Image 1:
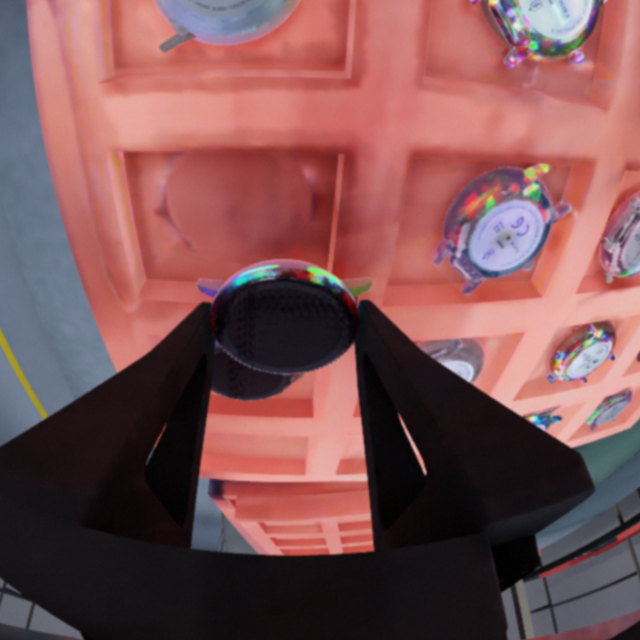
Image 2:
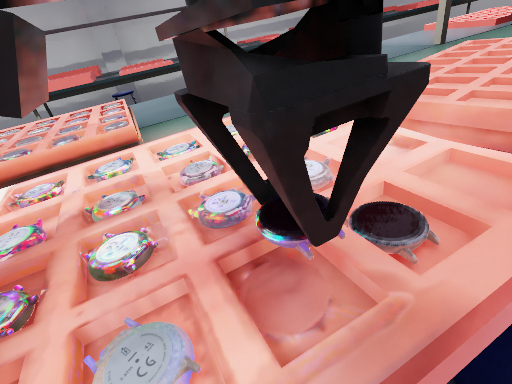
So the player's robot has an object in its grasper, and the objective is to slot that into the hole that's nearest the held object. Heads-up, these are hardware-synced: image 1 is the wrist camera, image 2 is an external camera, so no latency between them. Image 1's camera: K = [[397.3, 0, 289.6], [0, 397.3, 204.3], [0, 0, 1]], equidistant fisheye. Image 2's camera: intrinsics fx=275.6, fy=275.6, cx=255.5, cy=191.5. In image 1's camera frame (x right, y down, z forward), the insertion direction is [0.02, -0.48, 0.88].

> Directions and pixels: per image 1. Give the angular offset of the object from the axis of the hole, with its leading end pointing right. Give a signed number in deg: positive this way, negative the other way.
0.3

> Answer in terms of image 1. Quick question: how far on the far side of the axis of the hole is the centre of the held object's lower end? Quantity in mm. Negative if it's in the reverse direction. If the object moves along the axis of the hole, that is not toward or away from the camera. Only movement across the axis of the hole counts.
14.2

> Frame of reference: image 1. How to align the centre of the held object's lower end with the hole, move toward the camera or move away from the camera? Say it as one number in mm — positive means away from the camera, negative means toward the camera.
-14.2

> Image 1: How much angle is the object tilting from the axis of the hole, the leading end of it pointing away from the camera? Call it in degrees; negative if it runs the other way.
0.9

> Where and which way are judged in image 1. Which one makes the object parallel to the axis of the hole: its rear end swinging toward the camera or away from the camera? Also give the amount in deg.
0.9° away

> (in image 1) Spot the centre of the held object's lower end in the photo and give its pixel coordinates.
[285, 306]

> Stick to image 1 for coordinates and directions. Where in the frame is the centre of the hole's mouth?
[223, 237]

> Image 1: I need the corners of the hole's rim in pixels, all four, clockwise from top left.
[104, 150], [344, 153], [329, 308], [136, 298]

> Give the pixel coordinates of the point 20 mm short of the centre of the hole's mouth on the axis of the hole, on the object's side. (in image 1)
[211, 278]

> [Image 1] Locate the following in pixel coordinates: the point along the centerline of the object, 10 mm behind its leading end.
[284, 329]

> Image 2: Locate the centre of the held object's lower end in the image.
[296, 226]

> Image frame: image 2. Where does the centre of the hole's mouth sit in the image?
[292, 276]

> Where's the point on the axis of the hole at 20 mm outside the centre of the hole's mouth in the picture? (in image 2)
[288, 247]

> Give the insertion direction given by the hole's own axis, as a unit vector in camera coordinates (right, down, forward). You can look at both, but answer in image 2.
[0.17, 0.84, 0.51]

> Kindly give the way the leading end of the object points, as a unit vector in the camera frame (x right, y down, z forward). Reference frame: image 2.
[0.19, 0.83, 0.52]

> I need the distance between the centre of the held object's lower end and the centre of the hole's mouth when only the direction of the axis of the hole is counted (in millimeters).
10.9

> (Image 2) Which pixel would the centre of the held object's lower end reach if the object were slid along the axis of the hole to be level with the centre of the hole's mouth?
[298, 241]

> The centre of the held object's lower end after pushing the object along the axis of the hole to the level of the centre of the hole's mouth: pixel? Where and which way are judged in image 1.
[286, 283]
